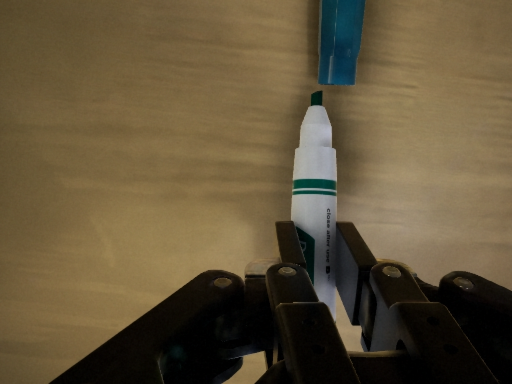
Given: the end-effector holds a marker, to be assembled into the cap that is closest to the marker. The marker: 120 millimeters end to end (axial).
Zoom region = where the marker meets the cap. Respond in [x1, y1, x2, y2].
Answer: [250, 60, 370, 180]
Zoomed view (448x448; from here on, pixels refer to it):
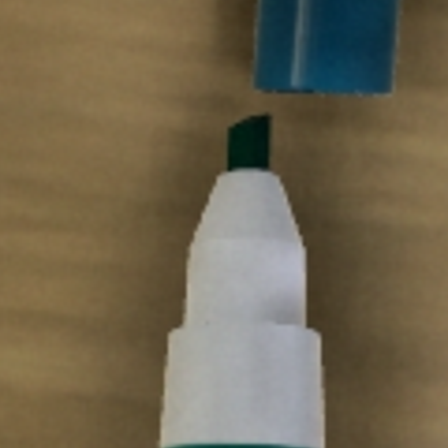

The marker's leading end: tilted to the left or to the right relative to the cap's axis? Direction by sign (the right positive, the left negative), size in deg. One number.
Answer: -2

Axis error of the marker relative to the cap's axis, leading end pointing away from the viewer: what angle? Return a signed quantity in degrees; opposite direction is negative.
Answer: +18
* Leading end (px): (253, 111)
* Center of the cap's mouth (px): (321, 92)
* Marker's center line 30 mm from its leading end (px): (246, 389)
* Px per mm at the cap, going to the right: 9.7
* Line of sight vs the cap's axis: 89 deg
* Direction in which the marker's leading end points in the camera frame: [0.04, -0.99, 0.10]
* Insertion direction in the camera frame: [0.03, -0.97, -0.22]
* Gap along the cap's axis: 2.1 mm
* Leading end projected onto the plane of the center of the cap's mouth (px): (254, 90)
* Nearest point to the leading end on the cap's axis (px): (320, 113)
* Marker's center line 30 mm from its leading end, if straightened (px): (235, 389)
